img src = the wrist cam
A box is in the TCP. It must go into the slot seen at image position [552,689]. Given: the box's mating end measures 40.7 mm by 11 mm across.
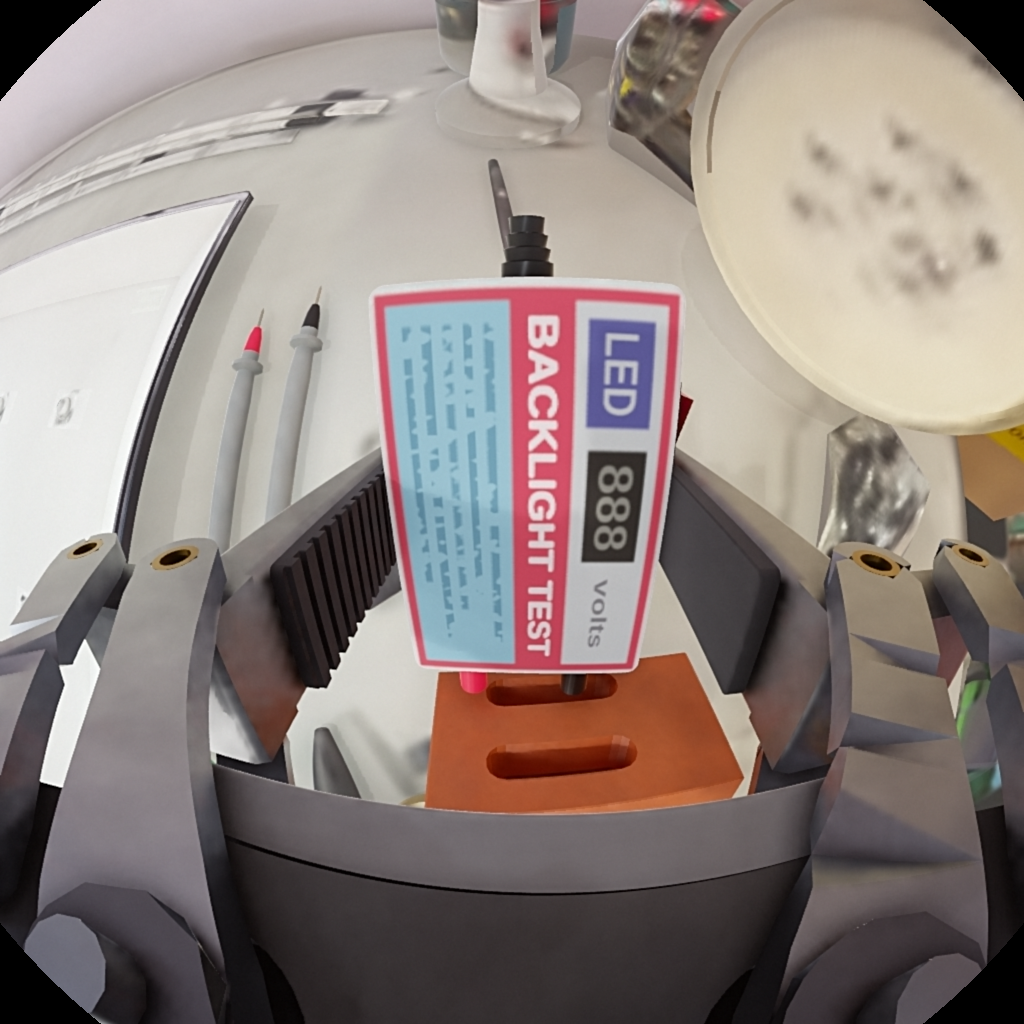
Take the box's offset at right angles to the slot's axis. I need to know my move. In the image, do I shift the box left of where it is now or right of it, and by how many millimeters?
Right of it, 8.9 mm
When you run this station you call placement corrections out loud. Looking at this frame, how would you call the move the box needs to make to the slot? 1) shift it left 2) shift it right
2
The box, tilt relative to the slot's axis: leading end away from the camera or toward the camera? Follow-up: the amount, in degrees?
Away, 1°
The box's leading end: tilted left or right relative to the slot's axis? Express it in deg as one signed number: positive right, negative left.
-1
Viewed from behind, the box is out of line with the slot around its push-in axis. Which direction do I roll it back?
Counterclockwise
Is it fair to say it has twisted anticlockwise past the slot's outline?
No
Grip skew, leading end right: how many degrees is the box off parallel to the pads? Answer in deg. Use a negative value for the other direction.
0
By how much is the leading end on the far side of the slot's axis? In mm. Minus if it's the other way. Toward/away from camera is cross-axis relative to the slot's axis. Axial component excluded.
-2.7
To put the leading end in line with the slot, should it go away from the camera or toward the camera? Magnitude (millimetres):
Away, 2.7 mm
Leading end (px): (523, 685)
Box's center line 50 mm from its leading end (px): (523, 543)
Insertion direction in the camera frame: [0.04, 0.90, 0.43]
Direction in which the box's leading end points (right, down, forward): [0.01, 0.90, 0.44]
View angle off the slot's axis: 42°
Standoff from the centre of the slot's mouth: 4.9 mm
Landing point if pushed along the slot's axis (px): (523, 695)
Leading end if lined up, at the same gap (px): (552, 678)
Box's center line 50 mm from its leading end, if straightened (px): (519, 542)
